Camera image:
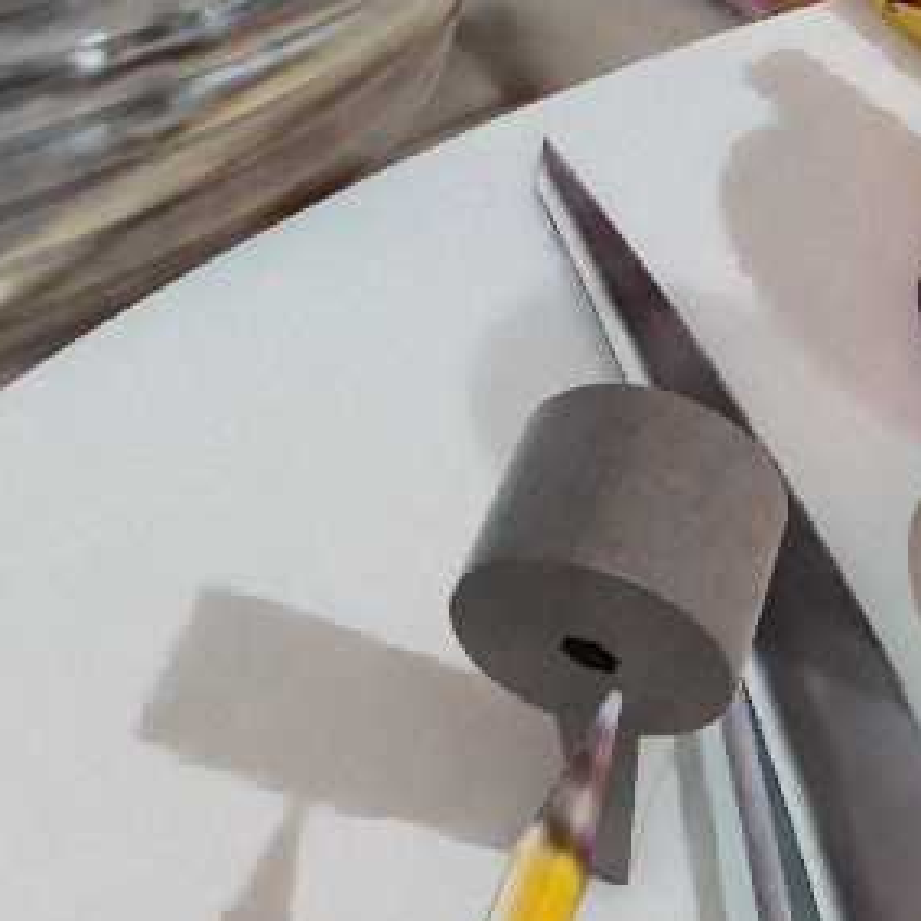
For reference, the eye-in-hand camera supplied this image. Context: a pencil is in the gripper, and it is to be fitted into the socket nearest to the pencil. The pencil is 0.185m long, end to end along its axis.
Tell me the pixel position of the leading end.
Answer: (616, 692)
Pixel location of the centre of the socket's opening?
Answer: (590, 655)
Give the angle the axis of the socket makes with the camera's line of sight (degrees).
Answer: 58°
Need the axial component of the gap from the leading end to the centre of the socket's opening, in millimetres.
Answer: 0.8 mm
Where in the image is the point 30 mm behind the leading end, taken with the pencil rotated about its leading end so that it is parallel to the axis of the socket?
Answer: (551, 882)
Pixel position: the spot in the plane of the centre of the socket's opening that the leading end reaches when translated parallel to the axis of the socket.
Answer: (618, 687)
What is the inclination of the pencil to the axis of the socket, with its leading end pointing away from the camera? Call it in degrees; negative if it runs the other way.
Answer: -6
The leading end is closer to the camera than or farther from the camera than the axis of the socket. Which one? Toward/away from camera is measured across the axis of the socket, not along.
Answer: Farther
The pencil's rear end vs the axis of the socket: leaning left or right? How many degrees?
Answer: Left, 2°
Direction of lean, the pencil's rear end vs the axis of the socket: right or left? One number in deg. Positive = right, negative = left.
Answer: -2
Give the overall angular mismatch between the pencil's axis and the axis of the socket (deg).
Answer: 7°
